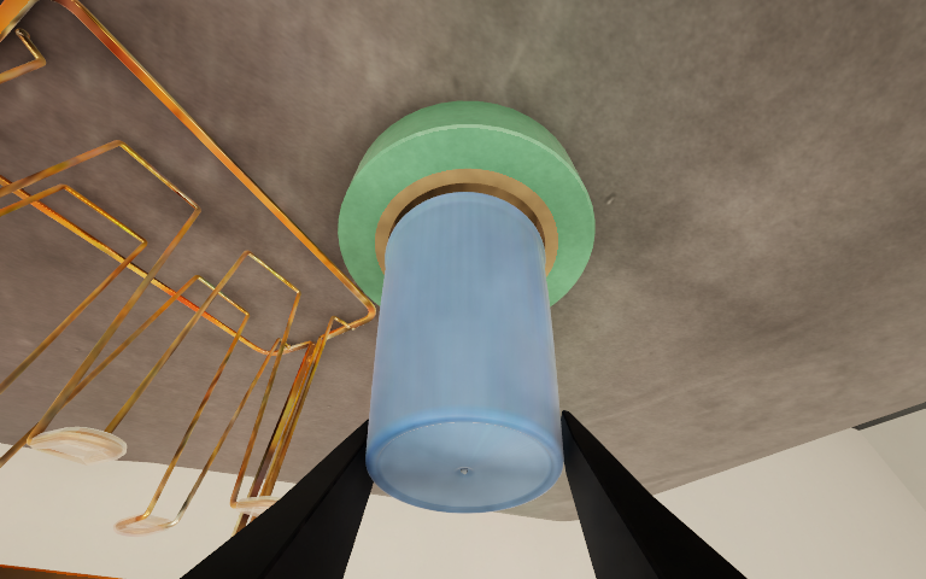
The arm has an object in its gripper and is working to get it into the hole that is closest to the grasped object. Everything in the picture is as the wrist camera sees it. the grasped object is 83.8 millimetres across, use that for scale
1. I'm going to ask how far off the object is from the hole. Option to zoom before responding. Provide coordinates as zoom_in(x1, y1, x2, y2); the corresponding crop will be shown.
zoom_in(140, 0, 670, 530)
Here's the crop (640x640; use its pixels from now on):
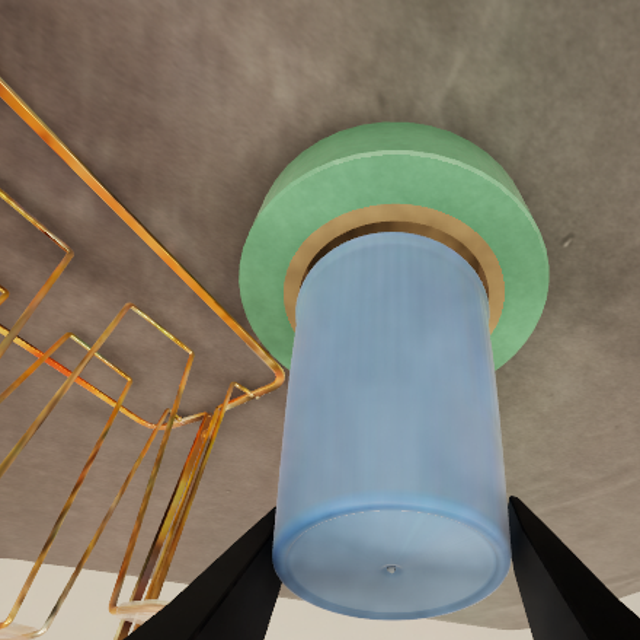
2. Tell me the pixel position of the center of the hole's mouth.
x=394, y=308
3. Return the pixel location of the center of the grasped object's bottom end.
x=392, y=323
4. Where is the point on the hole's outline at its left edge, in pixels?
x=300, y=310
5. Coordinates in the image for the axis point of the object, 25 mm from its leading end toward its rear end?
x=392, y=359
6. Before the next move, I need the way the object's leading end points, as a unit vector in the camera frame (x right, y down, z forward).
[0.01, -0.60, 0.80]
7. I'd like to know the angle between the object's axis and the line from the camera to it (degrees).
33.2
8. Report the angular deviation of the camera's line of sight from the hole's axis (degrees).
38.6
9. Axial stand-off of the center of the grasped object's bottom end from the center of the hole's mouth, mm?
15.9 mm
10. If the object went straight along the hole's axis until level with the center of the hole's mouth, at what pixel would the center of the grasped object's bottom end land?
x=392, y=301
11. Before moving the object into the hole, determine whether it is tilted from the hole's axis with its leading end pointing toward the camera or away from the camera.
away
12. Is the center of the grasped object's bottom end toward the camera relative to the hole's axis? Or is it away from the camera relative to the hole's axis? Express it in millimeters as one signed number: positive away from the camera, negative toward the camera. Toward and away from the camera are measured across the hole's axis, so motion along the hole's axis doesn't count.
-4.0
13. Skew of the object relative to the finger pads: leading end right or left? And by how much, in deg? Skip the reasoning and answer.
0.8 degrees left
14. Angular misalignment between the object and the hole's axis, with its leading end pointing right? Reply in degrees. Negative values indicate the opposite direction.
+0.5
